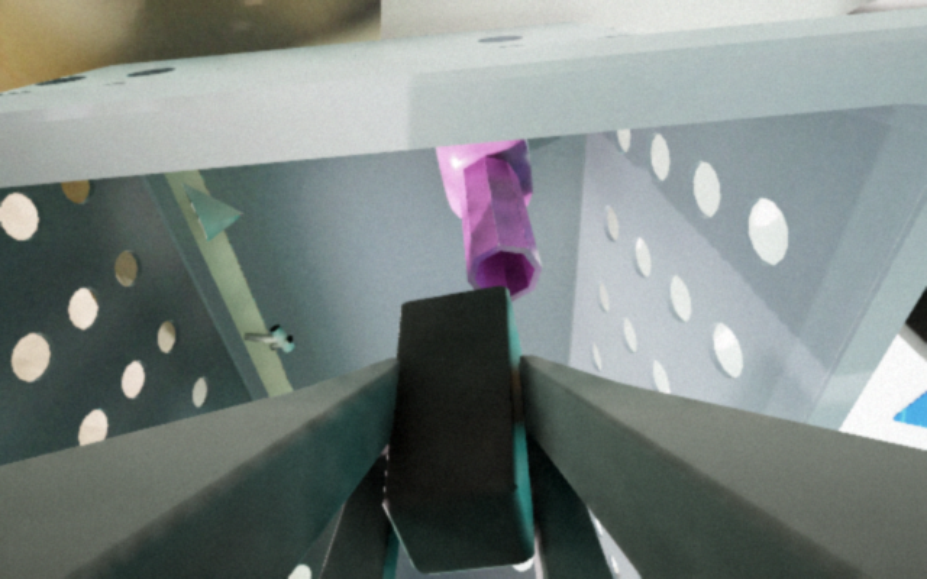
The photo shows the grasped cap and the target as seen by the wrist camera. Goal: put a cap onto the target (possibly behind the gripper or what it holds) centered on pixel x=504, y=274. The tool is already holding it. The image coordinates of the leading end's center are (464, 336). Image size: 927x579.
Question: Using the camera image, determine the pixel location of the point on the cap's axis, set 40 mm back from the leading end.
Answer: (461, 538)

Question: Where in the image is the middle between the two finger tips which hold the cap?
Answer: (462, 392)

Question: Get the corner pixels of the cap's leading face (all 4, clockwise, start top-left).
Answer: (398, 303), (507, 284), (524, 367), (426, 383)

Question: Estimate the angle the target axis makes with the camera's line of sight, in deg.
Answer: 39 degrees

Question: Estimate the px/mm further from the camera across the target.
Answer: 3.9

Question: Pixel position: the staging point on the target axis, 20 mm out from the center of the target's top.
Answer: (517, 346)

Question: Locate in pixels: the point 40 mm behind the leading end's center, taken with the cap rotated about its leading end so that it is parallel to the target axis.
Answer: (480, 555)

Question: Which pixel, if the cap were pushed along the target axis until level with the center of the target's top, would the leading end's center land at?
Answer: (460, 287)

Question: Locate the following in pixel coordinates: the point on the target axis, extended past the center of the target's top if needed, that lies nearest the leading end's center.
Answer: (513, 323)

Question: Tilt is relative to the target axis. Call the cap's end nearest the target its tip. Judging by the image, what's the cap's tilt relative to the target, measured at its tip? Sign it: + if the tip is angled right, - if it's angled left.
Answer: 3°

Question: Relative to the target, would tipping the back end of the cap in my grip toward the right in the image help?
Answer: Yes

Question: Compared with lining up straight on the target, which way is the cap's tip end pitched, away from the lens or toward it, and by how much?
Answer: Away from the lens, 6°

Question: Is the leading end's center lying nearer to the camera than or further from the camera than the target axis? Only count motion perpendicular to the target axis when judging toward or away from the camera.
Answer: further

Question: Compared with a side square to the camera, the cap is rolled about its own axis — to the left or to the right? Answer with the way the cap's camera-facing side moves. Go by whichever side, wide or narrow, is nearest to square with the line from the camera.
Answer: left
